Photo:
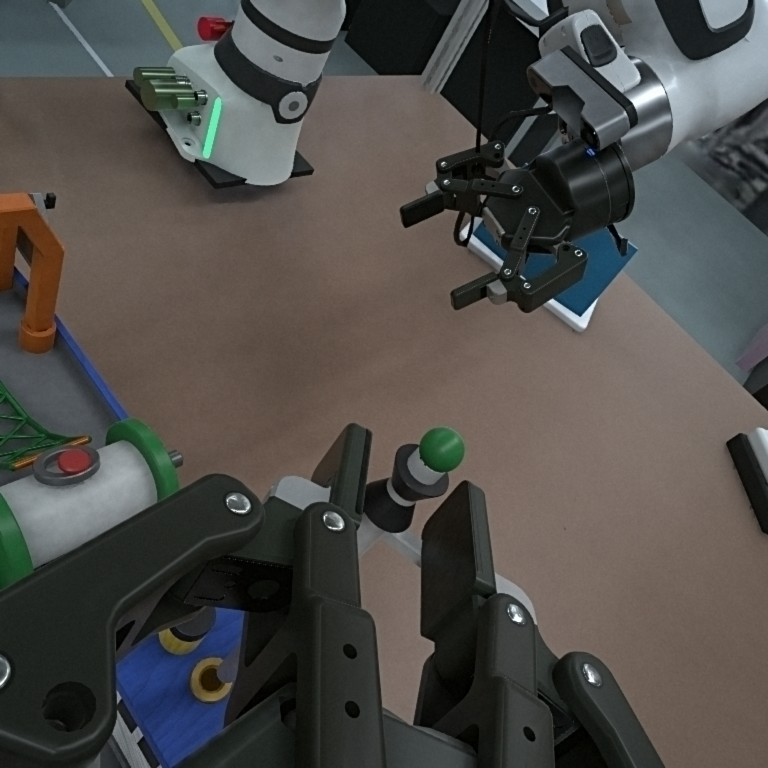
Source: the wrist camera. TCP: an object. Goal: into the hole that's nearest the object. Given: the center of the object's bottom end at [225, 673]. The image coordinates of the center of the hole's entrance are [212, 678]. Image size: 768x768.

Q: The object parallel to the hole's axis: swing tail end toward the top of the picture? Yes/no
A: no

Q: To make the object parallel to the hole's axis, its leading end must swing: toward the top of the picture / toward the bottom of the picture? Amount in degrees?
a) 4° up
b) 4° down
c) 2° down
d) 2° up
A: a

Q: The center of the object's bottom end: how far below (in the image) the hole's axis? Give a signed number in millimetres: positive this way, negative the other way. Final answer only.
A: 1

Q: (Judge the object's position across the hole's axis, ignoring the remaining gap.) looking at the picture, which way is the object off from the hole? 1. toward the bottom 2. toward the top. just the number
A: 1

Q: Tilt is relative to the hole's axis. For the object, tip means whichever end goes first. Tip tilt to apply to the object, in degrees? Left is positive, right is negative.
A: -3°
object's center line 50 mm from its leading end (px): [278, 618]
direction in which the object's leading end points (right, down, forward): [-0.50, 0.63, 0.60]
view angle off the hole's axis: 21°
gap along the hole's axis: 12 mm
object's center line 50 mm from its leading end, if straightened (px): [269, 628]
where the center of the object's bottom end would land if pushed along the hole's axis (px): [216, 683]
